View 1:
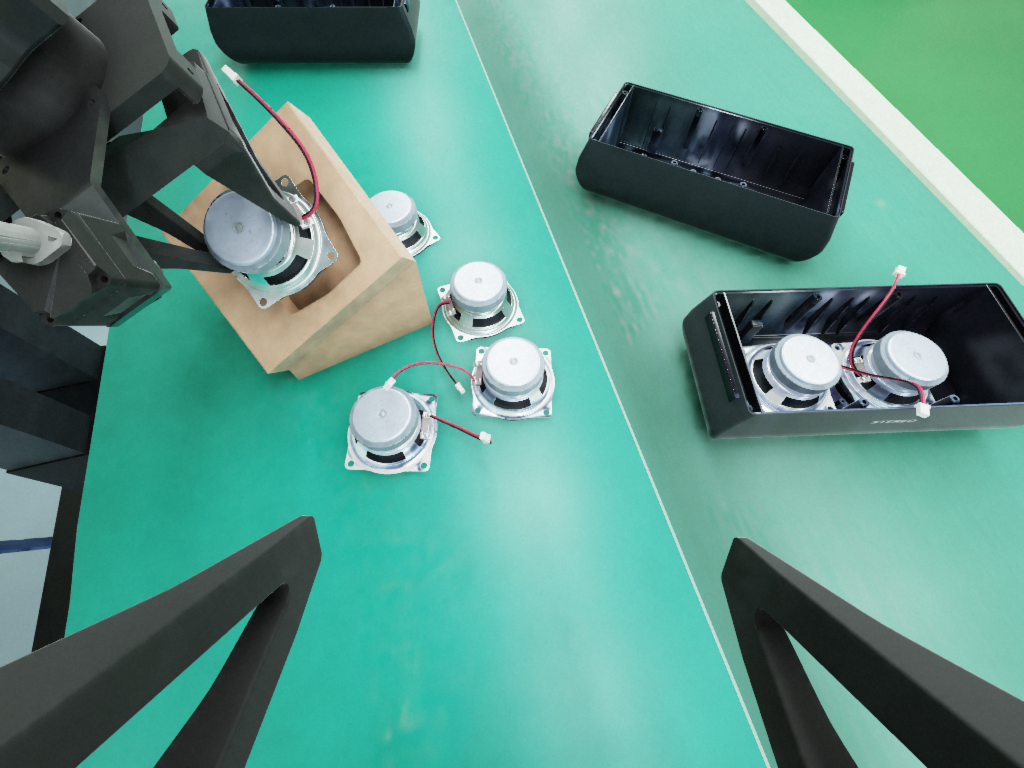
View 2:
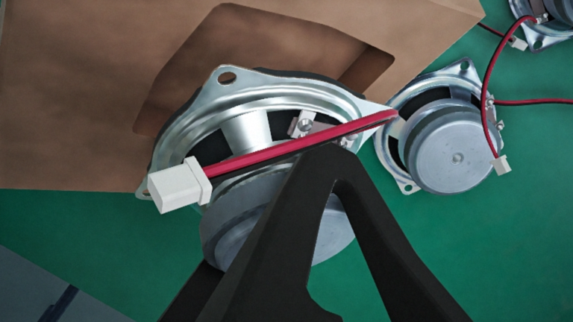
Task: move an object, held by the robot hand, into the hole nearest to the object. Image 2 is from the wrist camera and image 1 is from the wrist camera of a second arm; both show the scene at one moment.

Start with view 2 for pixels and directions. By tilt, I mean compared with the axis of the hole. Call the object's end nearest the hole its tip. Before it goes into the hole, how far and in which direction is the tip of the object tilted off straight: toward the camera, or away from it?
6° away from the camera
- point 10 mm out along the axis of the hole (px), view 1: [289, 245]
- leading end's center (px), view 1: [277, 244]
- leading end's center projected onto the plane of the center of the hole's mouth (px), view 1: [294, 248]
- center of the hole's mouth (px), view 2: [261, 96]
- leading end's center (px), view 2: [261, 145]
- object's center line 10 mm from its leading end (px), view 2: [268, 172]
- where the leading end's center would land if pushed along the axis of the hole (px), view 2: [251, 100]
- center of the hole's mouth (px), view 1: [299, 248]
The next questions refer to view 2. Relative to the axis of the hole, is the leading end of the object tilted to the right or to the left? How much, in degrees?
left, 3 degrees
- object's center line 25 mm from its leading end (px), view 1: [251, 233]
